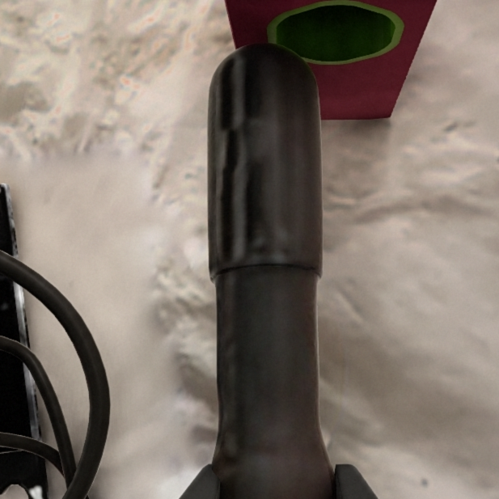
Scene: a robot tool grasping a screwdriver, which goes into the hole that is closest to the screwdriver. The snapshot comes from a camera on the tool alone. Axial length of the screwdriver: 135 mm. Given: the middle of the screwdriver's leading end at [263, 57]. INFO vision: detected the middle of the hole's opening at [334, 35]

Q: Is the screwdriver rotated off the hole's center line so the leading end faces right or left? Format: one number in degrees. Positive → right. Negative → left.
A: -1
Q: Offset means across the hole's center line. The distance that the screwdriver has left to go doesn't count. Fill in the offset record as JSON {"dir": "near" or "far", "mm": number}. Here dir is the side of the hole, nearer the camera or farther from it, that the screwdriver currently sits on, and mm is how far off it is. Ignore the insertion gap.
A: {"dir": "near", "mm": 1}
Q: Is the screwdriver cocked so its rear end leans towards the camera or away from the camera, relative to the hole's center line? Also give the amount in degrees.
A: towards, 9°
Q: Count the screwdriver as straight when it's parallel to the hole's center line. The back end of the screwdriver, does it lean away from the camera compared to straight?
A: No
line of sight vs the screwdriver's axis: 57°
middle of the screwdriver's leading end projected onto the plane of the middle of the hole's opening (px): [263, 34]
